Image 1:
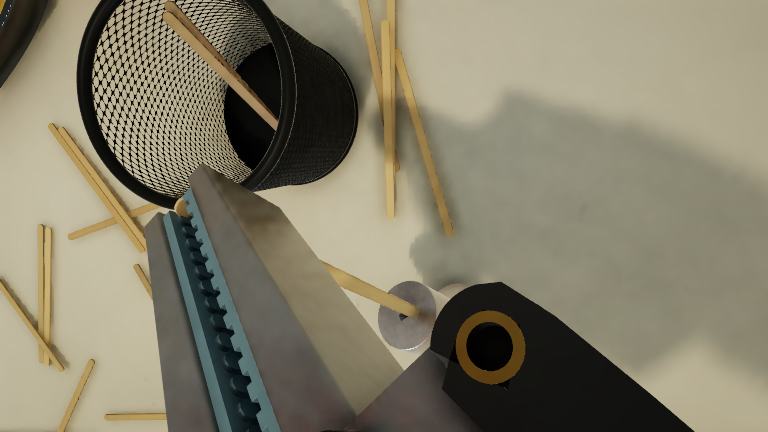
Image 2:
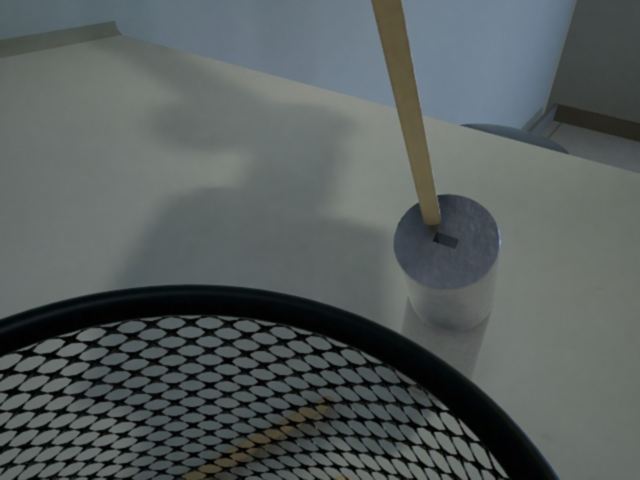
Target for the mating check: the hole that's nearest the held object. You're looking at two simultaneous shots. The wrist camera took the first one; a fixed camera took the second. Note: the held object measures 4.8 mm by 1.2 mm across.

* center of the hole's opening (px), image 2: (445, 240)
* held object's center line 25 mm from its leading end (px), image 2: (423, 178)
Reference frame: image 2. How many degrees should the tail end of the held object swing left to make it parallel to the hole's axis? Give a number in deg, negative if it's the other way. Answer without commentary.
-1
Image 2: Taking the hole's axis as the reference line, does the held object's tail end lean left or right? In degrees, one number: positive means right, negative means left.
-1
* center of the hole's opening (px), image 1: (405, 314)
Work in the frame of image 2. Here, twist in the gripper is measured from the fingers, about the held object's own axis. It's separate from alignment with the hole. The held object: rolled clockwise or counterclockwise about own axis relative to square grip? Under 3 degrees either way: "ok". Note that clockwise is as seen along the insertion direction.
counterclockwise
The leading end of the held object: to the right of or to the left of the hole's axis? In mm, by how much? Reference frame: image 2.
2.8 mm left
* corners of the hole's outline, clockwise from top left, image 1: (398, 315), (410, 306), (413, 312), (401, 321)
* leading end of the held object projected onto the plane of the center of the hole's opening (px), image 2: (433, 224)
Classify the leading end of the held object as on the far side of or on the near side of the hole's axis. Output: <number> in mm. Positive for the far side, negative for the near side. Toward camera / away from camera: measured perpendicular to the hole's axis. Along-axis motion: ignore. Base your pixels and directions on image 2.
5.4
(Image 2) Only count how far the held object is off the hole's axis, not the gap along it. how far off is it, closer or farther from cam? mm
farther, 5.4 mm
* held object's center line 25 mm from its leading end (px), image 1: (386, 299)
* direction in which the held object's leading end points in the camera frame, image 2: [0.25, 0.42, 0.87]
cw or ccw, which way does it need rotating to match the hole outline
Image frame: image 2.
cw
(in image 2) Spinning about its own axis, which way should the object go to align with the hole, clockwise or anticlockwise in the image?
It should go clockwise.
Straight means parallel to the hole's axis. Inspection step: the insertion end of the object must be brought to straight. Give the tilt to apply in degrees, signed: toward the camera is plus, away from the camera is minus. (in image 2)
-2°
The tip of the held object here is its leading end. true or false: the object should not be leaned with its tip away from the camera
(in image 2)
false
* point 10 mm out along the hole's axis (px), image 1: (393, 308)
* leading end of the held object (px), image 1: (417, 313)
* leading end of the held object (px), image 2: (432, 223)
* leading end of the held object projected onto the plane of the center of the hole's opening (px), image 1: (418, 314)
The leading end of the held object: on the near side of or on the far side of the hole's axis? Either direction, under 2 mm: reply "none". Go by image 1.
near side
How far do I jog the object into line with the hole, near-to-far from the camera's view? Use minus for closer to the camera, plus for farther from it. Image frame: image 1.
+5.8 mm
